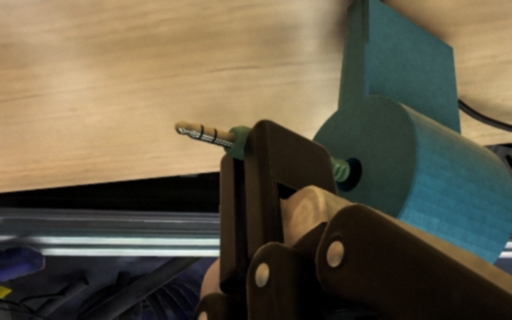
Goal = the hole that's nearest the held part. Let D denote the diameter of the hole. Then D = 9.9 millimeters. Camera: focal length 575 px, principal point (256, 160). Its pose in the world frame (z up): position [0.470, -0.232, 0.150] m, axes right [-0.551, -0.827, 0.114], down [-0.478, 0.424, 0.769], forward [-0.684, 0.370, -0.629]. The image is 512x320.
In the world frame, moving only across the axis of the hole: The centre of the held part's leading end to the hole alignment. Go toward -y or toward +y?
+y
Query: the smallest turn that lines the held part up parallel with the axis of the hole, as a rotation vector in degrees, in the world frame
[-2, 6, -1]
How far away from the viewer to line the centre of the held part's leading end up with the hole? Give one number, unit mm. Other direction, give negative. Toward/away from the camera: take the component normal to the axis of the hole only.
3
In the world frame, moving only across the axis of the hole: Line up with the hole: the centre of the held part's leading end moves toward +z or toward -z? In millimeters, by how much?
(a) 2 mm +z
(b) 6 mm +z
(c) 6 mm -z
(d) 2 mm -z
d
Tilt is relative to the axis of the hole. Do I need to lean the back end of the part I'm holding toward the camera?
No.
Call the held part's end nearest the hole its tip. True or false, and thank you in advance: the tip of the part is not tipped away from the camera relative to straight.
False
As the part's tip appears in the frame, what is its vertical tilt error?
Tip tilted up
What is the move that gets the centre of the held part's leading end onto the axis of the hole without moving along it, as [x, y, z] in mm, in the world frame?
[-0.7, 2.0, -2.1]
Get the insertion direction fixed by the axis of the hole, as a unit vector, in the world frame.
[-0.94, -0.35, 0.00]
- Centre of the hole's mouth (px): (348, 174)
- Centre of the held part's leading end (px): (342, 171)
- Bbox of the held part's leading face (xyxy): [334, 160, 350, 181]
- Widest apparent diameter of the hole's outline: 36 px
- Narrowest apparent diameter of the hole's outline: 23 px
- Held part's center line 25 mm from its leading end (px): (269, 151)
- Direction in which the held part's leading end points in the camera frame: [0.79, 0.20, 0.58]
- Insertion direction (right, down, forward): [0.80, 0.30, 0.51]
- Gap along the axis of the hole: 5 mm
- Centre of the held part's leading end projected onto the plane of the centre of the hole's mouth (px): (355, 176)
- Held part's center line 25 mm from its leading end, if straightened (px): (267, 141)
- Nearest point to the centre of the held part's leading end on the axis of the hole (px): (335, 169)
